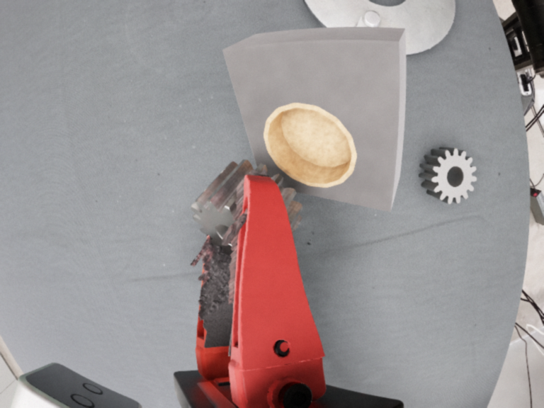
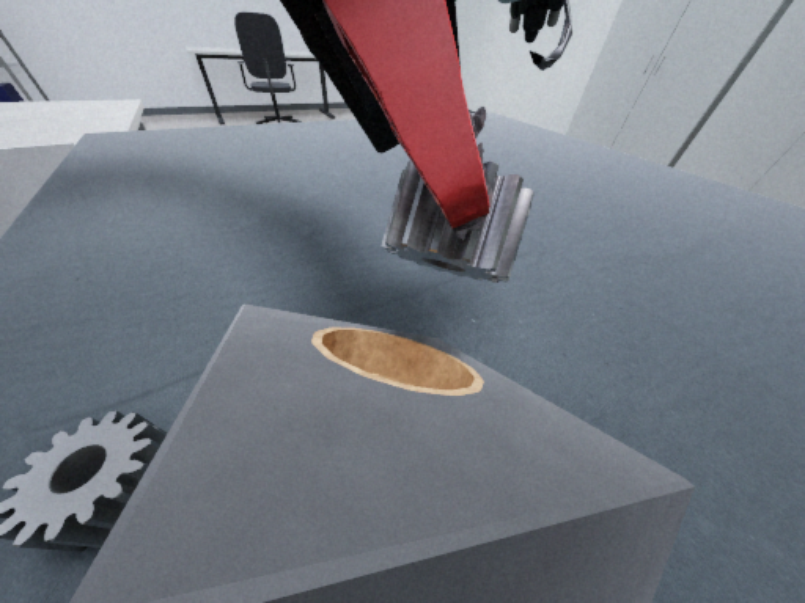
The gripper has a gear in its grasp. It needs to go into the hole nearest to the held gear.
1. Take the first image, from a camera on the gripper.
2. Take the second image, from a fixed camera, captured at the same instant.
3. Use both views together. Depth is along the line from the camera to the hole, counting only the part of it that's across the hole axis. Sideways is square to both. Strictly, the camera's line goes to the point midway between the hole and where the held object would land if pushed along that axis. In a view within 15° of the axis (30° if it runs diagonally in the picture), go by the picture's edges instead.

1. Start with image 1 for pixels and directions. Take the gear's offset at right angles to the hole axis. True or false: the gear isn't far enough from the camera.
False
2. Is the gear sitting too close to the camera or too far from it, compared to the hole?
Too far
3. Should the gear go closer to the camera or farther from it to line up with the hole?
Closer
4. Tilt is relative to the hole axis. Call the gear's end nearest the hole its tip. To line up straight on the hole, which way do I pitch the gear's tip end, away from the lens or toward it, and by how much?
Away from the lens, 1.9°
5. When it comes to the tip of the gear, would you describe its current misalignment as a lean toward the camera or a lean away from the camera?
Toward
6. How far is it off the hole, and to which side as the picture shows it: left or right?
4 mm to the left
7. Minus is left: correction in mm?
4 mm
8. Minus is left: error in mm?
-4 mm
